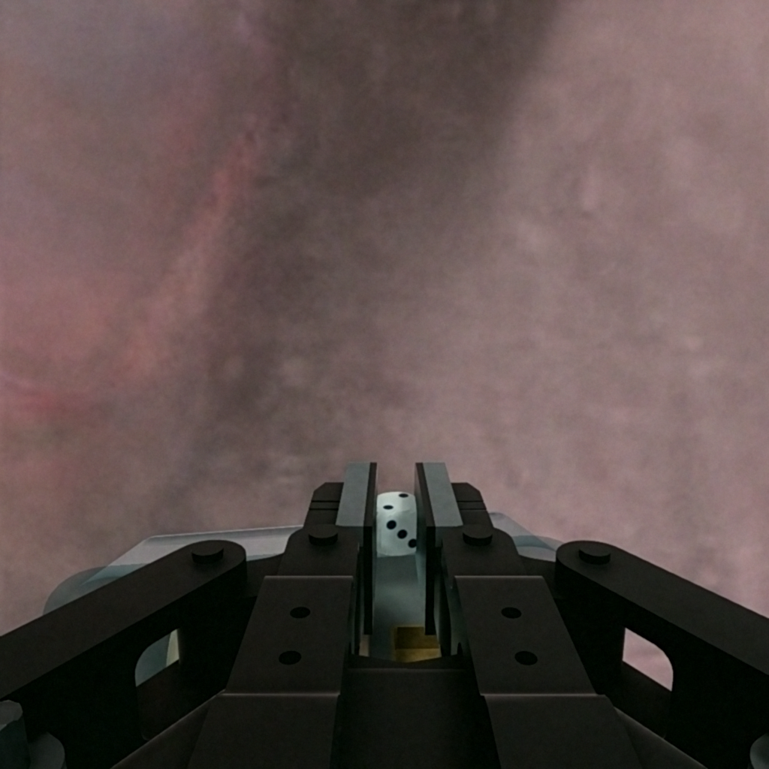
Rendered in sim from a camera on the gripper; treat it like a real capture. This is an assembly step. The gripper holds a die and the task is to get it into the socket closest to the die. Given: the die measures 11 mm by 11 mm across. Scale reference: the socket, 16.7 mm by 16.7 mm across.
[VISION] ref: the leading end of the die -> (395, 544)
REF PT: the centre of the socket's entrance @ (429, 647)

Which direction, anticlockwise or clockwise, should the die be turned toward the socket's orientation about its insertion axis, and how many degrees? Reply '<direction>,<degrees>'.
clockwise,12
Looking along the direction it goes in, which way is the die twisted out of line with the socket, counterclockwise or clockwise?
It's twisted 12° counterclockwise out of line.
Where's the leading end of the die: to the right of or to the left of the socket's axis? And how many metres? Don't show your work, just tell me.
0.0084 m left
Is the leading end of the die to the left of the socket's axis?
yes
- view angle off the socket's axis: 53 deg
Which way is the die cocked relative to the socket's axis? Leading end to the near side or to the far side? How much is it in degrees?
0 deg
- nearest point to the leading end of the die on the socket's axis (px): (432, 545)
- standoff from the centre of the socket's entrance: 0.0278 m
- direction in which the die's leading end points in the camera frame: [0.00, 0.96, 0.27]
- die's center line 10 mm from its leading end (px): (395, 505)
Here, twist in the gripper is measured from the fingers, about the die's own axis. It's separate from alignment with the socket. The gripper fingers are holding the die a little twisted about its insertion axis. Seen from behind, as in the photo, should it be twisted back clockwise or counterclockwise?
Clockwise
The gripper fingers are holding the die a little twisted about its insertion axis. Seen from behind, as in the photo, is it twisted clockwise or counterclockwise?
Counterclockwise
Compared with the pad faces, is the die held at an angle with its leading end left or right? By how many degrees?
0 deg
